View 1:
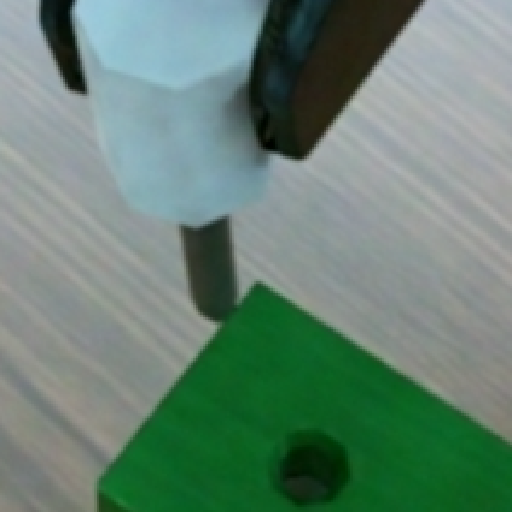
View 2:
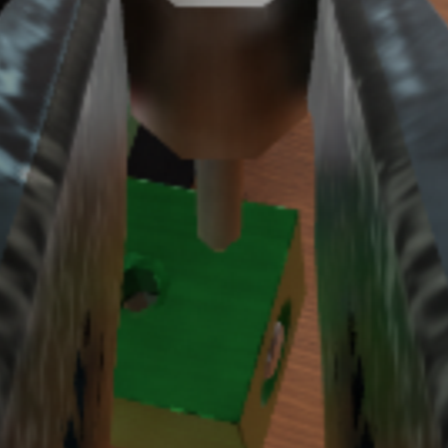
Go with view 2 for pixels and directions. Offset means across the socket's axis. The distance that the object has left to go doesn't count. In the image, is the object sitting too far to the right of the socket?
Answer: Yes
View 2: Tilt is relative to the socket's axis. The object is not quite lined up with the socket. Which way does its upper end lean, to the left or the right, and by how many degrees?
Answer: To the right, 5°
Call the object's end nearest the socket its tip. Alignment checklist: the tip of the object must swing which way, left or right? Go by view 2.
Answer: right
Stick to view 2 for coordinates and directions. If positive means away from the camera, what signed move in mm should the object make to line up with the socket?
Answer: +6 mm
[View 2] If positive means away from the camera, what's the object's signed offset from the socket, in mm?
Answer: -6 mm
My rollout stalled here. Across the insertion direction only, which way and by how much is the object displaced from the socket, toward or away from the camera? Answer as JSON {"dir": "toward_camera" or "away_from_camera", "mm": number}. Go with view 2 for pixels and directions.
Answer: {"dir": "toward_camera", "mm": 6}
